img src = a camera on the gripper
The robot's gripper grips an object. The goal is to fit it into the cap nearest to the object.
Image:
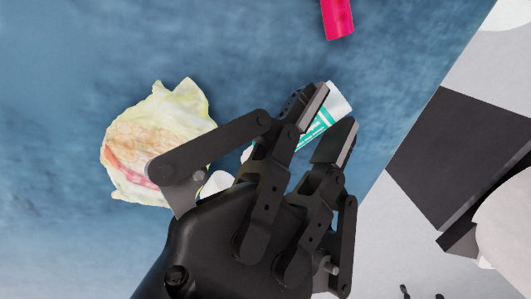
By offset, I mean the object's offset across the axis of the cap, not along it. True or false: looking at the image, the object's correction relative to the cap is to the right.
False

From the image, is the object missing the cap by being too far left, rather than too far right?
No

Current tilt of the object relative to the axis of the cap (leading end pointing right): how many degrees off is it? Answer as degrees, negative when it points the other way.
-12

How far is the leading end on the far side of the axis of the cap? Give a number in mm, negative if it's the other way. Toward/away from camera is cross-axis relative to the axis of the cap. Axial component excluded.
-3.4

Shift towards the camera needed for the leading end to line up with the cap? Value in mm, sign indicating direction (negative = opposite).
-3.4

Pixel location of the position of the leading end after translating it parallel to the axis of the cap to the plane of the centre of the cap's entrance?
(230, 187)

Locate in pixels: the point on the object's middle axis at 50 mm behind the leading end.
(298, 127)

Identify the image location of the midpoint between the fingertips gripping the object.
(327, 113)

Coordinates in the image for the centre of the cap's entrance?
(226, 181)

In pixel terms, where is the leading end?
(248, 165)

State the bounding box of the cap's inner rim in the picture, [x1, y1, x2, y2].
[214, 171, 237, 191]

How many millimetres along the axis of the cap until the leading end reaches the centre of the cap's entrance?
28.2 mm

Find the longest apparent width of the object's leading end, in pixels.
24 px

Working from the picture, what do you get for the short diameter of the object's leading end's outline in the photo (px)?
10 px

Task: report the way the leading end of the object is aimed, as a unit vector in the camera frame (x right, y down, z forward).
[-0.75, 0.57, 0.33]
